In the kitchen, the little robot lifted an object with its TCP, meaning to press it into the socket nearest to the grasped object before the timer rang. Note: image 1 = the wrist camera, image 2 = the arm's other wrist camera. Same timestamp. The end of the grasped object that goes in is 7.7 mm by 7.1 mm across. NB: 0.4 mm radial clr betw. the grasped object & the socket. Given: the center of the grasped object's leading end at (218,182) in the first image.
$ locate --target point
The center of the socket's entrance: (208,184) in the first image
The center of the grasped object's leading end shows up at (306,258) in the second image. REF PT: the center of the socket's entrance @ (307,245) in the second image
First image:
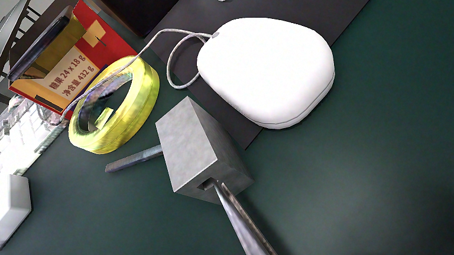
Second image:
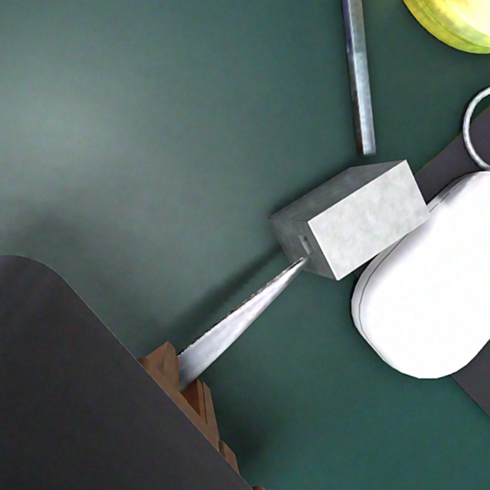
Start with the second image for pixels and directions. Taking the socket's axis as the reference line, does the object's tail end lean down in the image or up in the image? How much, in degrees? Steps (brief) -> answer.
Leading end at (306,258)
50 mm back along its center line: (206,348)
If it were straight, that would be at (194,331)
The difference has a component of 20.3 px down in the image
At about 2.85 px/mm, that's 20.3 / 2.85 = 7.1 mm
Its tail end leans asin(7.1 / 50) = 8° that way, so its leading end points up in the image
So: down, 8°

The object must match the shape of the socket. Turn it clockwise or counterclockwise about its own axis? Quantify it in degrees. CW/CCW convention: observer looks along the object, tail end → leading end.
clockwise, 10°

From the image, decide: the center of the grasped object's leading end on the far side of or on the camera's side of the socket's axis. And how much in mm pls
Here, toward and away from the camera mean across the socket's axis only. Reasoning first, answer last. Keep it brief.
The second image: leading end at (306,258), socket at (307,245)
The first image: leading end at (218,182), socket at (208,184)
Let g be the gap along the axis, d the offset away from the second image's camera, and s the offset downward in the second image
s ≈ 3.9 mm
In the second image it looks 2.6 mm out along the axis: 0.94 g + 0.33 d = 2.6
In the first image it looks 4.7 mm across the axis (right is positive): 0.69 d + 0.72 s = 4.7
Solving: g = 1.8 mm, d = 2.7 mm
So: far side, 2.7 mm

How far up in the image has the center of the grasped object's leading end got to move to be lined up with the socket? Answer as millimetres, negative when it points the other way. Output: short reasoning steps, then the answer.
Leading end at (306,258), socket at (307,245)
Gap along the axis ≈ 1.9 mm
Pushed straight in, it lands at (310,255)
Its miss has a component of 10.5 px down in the image
Scale that way ≈ 2.67 px/mm
Offset = 10.5 / 2.67 = 3.9 mm
So: 3.9

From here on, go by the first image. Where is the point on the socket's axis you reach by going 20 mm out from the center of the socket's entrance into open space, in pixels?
(224,226)

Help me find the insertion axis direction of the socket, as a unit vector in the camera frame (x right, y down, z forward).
[-0.39, -0.67, 0.63]

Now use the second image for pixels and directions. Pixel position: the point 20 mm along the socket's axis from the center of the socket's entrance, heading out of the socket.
(263,273)

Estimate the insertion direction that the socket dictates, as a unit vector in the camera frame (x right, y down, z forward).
[0.83, -0.51, 0.23]

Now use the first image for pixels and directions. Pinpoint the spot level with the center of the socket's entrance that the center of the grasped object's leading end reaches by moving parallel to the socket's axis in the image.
(217,179)

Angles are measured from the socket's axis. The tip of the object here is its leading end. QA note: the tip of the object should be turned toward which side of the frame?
Right

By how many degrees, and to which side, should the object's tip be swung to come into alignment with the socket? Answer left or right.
6 degrees, right
